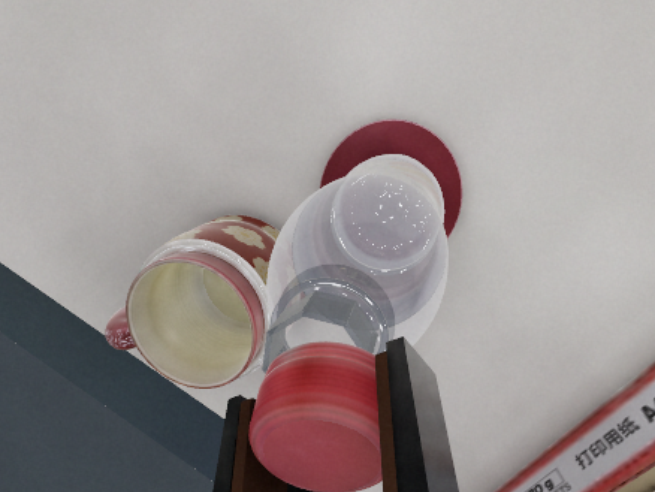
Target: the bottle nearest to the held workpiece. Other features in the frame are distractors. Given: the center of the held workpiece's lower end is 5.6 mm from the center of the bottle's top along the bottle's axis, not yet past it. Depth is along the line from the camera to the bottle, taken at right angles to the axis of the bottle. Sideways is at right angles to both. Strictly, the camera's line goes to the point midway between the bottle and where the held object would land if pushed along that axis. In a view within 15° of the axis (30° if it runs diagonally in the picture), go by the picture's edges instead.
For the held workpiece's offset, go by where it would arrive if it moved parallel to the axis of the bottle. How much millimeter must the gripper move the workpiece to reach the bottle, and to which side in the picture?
6 mm to the left

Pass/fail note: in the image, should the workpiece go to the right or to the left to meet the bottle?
To the left

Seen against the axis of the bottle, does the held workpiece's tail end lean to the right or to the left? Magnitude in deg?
9° right

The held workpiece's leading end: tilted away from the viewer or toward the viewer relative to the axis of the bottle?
toward

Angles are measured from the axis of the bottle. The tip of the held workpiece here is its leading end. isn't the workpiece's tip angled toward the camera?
yes
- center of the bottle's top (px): (315, 364)
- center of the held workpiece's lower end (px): (333, 392)
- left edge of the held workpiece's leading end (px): (266, 372)
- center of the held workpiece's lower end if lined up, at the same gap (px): (309, 375)
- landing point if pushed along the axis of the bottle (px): (337, 381)
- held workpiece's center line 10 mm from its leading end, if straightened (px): (324, 416)
